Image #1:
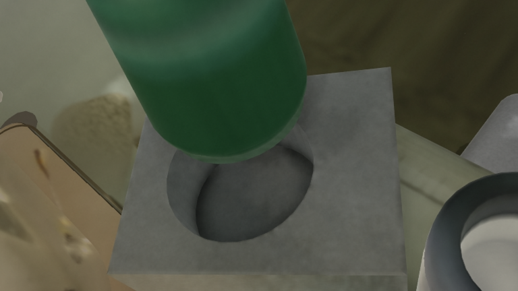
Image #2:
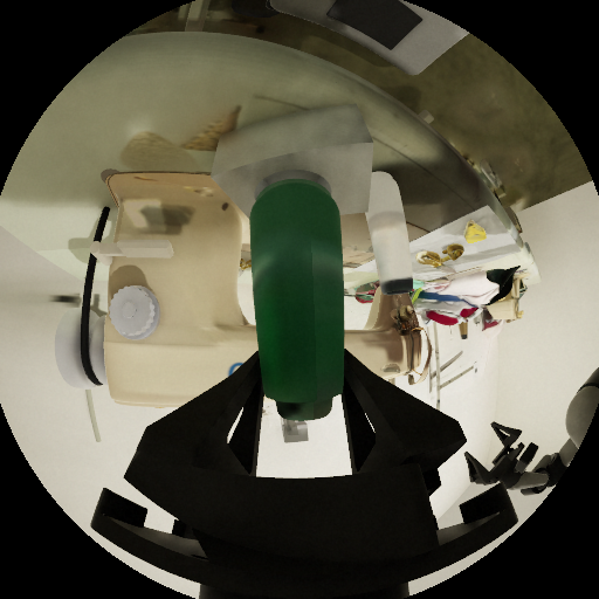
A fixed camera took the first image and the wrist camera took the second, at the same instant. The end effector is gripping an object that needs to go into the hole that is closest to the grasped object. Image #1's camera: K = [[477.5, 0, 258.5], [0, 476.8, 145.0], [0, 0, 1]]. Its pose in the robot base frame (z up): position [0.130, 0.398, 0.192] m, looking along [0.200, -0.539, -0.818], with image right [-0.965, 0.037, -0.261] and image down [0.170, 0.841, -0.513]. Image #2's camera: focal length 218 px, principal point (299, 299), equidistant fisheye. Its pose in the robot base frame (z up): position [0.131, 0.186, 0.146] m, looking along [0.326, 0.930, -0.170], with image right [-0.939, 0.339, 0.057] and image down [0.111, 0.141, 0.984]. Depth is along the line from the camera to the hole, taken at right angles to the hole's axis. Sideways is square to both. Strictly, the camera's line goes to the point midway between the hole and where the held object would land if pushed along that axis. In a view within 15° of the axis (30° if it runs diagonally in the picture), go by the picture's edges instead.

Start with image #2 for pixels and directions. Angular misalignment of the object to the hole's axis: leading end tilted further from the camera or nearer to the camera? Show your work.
If it were straight, the object would be seen about 56° from end-on
It's seen about 51° from end-on
Its rear end leans 56 - 51 = 5° nearer to the camera, so its leading end points further from the camera
Final answer: further
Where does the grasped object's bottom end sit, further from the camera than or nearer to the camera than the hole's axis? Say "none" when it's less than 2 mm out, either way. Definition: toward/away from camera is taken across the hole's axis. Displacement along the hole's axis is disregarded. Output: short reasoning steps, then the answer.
Image #2: leading end at (294, 205), hole at (293, 195)
Image #1: leading end at (234, 105), hole at (237, 168)
Let g be the gap along the axis, d the offset away from image #2's camera, and s the offset to the right in image #2
s ≈ 0.4 mm
In image #2 it looks 6.8 mm out along the axis: 0.8 g + 0.6 d = 6.8
In image #1 it looks 19.2 mm out along the axis: 0.56 g - 0.58 d - 0.6 s = 19.2
Solving: g = 19.5 mm, d = -14.7 mm
Final answer: nearer
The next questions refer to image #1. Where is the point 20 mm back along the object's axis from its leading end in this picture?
(216, 64)
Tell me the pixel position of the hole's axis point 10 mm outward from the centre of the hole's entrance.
(229, 155)
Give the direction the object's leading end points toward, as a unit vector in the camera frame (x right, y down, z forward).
[0.24, 0.58, 0.78]
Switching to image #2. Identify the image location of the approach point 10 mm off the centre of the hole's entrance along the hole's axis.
(293, 206)
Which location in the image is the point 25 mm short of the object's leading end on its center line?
(295, 239)
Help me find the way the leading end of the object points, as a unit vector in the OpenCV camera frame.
[-0.05, -0.97, 0.25]
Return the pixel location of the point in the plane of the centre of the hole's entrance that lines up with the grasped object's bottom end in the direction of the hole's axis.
(292, 182)
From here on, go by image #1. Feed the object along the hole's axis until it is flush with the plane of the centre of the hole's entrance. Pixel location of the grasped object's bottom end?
(250, 135)
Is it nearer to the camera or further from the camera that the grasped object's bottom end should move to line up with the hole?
nearer
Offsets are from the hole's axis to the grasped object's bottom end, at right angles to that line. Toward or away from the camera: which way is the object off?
Away from the camera
